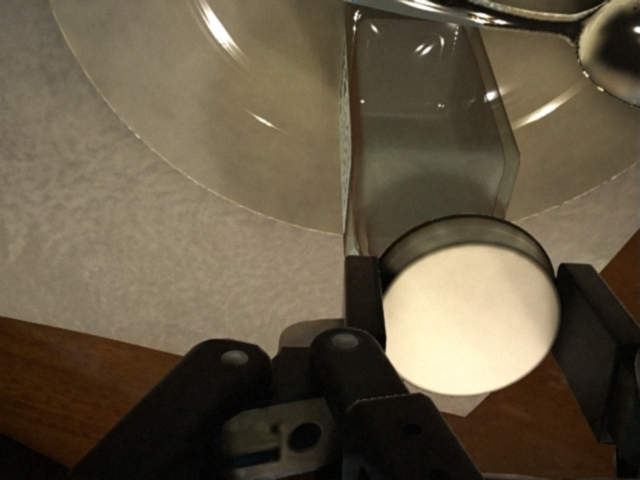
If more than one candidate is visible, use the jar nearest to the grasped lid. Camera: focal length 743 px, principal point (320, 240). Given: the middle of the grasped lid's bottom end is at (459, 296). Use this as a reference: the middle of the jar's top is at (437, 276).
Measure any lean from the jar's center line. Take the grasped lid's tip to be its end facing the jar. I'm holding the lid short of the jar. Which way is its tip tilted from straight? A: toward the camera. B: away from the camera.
B

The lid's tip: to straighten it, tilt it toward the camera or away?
Toward, by 14°.

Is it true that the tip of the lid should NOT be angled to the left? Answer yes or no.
yes

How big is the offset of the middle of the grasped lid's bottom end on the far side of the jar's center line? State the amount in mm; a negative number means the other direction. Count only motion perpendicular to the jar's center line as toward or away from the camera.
-0.1

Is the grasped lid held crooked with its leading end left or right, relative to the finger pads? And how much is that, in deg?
1° left
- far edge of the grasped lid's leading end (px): (472, 369)
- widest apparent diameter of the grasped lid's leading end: 191 px
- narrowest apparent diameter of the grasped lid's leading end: 157 px
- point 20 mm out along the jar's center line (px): (447, 341)
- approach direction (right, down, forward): [0.00, -0.68, 0.73]
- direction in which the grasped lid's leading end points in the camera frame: [0.01, -0.47, 0.88]
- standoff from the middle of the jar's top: 7.5 mm
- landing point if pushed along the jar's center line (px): (455, 273)
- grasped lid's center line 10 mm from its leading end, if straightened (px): (465, 329)
